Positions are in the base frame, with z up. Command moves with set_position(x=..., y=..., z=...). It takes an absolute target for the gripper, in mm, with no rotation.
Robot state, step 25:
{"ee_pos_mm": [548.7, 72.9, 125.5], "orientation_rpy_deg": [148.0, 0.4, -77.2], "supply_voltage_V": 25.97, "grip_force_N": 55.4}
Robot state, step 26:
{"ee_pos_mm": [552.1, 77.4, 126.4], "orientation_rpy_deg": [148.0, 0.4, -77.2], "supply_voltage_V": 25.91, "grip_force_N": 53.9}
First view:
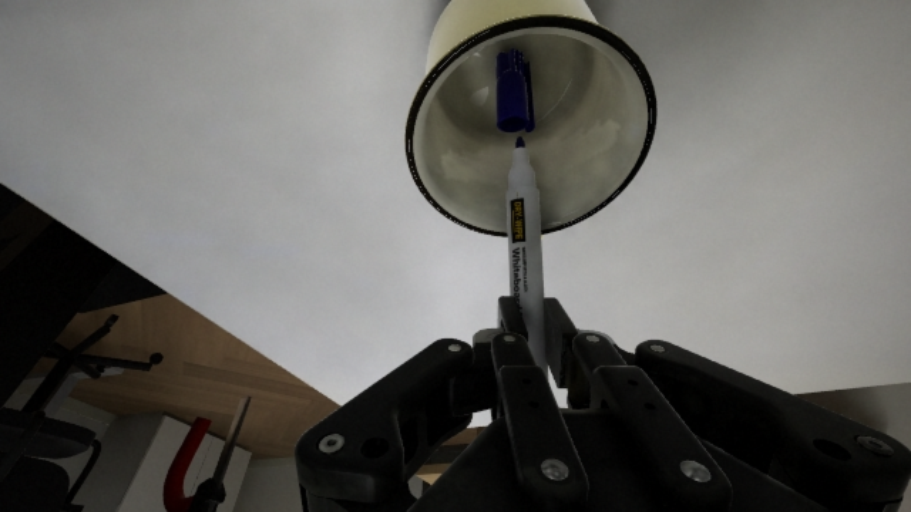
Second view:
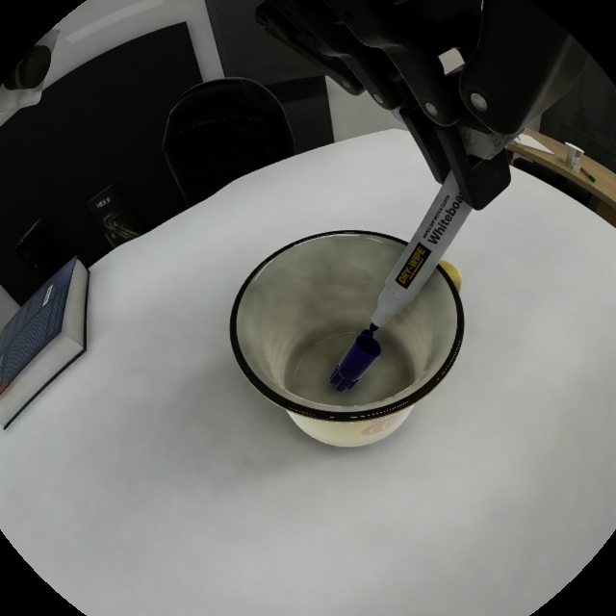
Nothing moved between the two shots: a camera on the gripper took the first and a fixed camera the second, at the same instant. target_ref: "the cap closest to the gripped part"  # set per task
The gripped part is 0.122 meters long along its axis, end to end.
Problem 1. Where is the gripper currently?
[552.1, 77.4, 126.4]

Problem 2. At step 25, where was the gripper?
[548.7, 72.9, 125.5]
